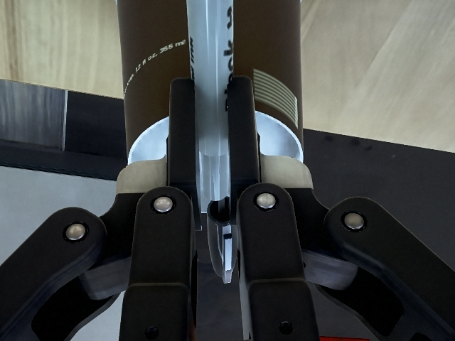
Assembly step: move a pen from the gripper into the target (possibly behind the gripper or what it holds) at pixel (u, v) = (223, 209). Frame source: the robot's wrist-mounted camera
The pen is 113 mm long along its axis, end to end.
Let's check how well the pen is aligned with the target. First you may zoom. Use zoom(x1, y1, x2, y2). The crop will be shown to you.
zoom(140, 110, 280, 250)
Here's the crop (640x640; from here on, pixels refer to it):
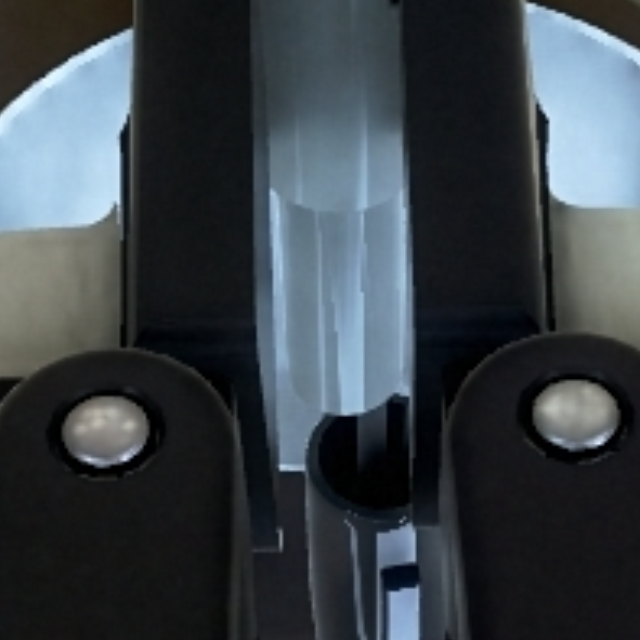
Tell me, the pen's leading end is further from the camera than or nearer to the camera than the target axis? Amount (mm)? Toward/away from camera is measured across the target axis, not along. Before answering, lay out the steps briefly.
Leading end at [345, 367], target at [382, 453]
Gap along the axis ≈ 10.1 mm
Pushed straight in, it lands at [346, 439]
Its miss has a component of 15.1 px further from the camera
Scale that way ≈ 10.44 px/mm
Offset = 15.1 / 10.44 = 1.4 mm
Answer: 1.4 mm further
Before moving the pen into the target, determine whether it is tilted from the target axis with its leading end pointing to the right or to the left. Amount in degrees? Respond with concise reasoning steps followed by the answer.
Leading end at [345, 367]
30 mm back along its center line: [337, 113]
If it were straight, that would be at [340, 111]
The difference has a component of 2.3 px to the left
At about 14.85 px/mm, that's 2.3 / 14.85 = 0.2 mm
Its tail end leans asin(0.2 / 30) = 0° that way
Answer: 0°
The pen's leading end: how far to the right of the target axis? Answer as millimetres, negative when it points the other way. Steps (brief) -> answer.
Leading end at [345, 367], target at [382, 453]
Gap along the axis ≈ 10.1 mm
Pushed straight in, it lands at [346, 439]
Its miss has a component of 35.7 px to the left
Scale that way ≈ 12.45 px/mm
Offset = 35.7 / 12.45 = 2.9 mm
Answer: -2.9
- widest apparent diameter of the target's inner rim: 129 px
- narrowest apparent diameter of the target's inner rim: 107 px
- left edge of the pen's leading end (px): [286, 367]
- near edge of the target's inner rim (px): [383, 509]
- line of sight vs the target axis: 33°
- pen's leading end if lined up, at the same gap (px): [382, 382]
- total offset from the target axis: 3.2 mm
